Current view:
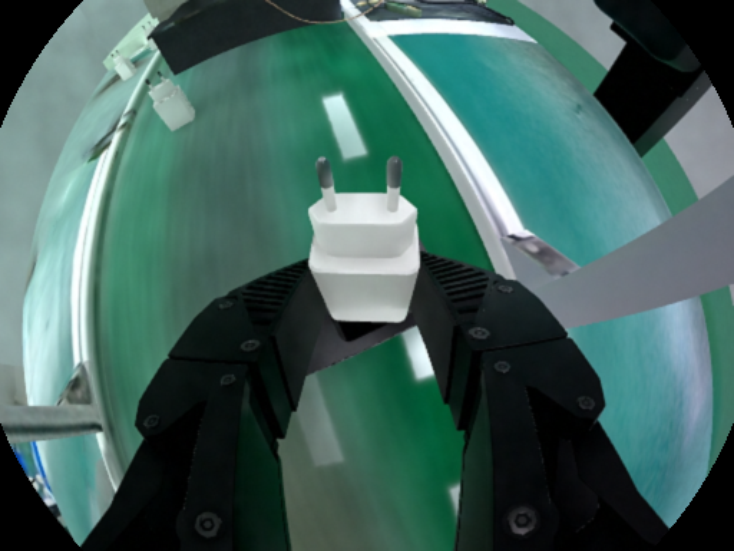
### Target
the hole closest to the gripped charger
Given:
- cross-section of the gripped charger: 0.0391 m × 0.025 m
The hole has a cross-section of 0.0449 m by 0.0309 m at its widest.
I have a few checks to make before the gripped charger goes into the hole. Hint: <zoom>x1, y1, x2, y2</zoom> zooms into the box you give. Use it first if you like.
<zoom>240, 110, 530, 400</zoom>
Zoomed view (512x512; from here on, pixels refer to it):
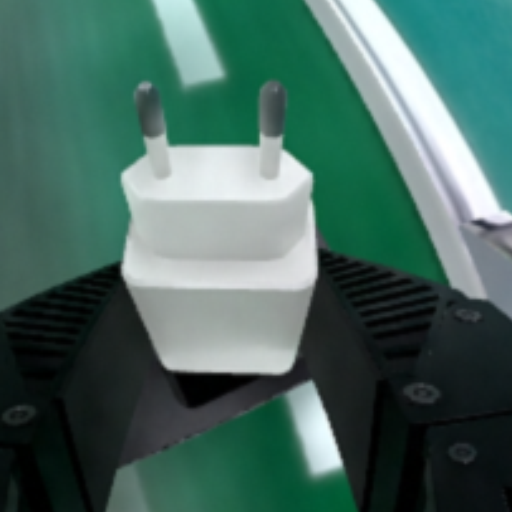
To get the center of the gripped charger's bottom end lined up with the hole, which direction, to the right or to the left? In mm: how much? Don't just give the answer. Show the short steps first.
Bottom at (228, 334), hole at (227, 337)
Gap along the axis ≈ 5.1 mm
Pushed straight in, it lands at (228, 337)
Its miss has a component of 0.6 px to the right
Scale that way ≈ 3.24 px/mm
Offset = 0.6 / 3.24 = 0.2 mm
Answer: 0.2 mm left
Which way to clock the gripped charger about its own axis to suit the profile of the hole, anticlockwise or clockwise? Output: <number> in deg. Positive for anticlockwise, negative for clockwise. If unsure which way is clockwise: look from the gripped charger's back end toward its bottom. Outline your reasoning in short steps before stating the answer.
Across its bottom, its midline runs from (163, 332) to (293, 335)
Matched to the hole, that would run from (168, 360) to (285, 308)
So it's rolled about 28° clockwise
Answer: 28
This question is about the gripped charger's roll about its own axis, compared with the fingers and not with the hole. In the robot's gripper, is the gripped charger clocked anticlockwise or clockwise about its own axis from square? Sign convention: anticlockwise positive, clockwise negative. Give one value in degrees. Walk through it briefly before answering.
Across its bottom, its midline runs from (163, 332) to (293, 335)
Square in the fingers, that would run from (163, 337) to (293, 330)
So it's rolled about 5° clockwise
Answer: -5
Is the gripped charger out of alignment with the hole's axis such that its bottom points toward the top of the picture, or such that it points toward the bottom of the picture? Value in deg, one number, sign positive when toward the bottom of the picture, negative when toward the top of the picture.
12
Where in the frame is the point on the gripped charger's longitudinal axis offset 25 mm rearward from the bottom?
(225, 294)
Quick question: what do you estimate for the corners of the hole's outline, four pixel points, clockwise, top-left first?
(142, 324), (270, 264), (314, 350), (182, 414)
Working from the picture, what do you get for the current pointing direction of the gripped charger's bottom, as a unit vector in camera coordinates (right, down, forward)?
[0.04, 0.47, 0.88]
